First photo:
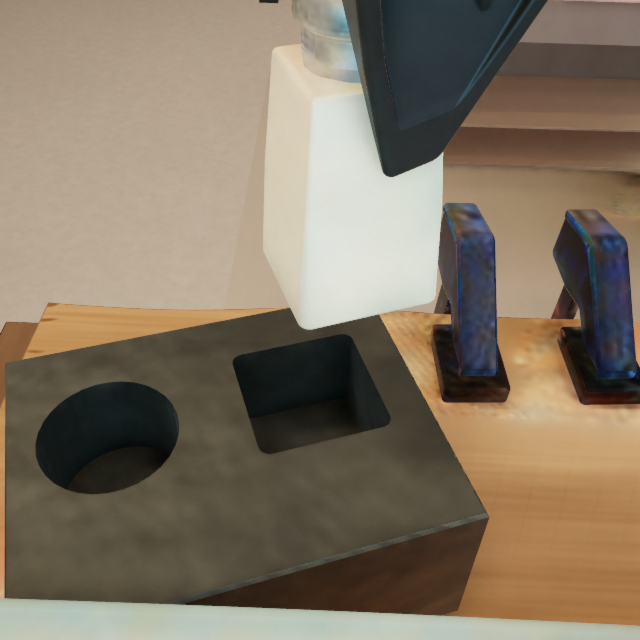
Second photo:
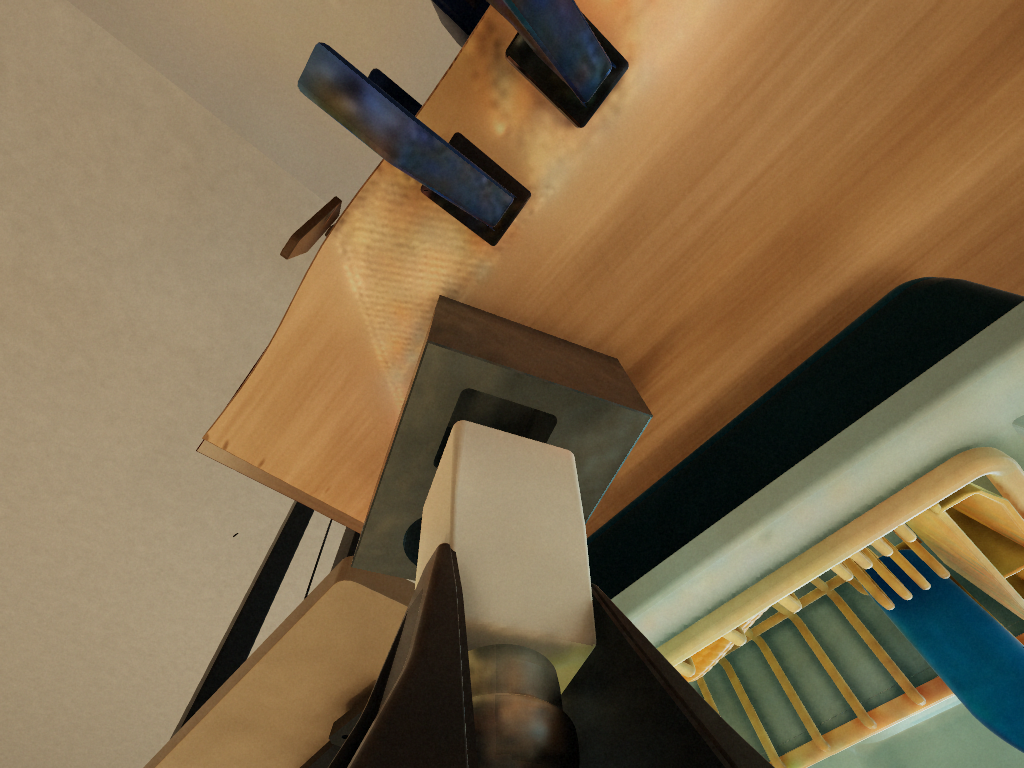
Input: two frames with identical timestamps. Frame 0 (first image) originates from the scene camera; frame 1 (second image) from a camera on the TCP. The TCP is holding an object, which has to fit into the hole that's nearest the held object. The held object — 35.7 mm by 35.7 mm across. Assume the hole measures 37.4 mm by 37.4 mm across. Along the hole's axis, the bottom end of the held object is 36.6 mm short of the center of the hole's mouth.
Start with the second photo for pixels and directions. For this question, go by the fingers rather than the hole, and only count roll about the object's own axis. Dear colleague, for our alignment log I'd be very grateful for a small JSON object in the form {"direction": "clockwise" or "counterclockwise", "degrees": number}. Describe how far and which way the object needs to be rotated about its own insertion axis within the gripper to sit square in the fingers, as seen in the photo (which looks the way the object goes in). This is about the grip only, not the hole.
{"direction": "clockwise", "degrees": 2.4}
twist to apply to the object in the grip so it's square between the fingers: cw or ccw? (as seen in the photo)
cw
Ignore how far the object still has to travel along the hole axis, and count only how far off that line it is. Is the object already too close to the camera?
Yes
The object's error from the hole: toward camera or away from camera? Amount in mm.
Toward camera, 11.7 mm.
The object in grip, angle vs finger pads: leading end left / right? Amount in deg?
0.6 degrees left
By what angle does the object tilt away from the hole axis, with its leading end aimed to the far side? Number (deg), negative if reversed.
0.2
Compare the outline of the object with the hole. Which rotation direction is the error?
Counterclockwise
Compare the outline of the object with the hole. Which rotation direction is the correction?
Clockwise
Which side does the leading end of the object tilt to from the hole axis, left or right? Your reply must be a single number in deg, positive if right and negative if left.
1.3
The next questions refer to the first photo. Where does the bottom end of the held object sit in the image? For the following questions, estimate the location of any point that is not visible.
(345, 274)
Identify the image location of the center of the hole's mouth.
(308, 389)
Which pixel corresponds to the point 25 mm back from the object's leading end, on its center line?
(349, 190)
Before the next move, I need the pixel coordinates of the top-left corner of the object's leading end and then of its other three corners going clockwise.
(260, 248), (383, 224), (439, 302), (301, 334)
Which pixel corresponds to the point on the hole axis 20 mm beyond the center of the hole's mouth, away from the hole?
(309, 339)
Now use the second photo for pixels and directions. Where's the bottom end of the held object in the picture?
(496, 481)
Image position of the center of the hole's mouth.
(494, 442)
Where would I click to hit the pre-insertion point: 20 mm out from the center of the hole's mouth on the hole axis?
(495, 476)
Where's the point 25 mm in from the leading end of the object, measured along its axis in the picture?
(497, 548)
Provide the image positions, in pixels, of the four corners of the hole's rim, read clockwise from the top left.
(463, 386), (560, 416), (521, 491), (431, 467)
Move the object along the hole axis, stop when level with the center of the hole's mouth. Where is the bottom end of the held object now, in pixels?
(493, 415)
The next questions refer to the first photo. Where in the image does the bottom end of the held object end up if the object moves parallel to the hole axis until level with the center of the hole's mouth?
(340, 370)
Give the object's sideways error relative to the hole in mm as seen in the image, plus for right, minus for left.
+8.8 mm
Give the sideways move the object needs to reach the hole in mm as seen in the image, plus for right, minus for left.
-8.8 mm
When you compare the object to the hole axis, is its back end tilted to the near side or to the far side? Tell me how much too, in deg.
1.1 degrees to the far side
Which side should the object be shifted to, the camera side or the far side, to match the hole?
The camera side, 7.7 mm.
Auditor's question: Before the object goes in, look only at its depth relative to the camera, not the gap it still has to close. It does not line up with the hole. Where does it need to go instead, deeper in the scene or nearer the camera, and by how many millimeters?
Nearer the camera, 7.7 mm
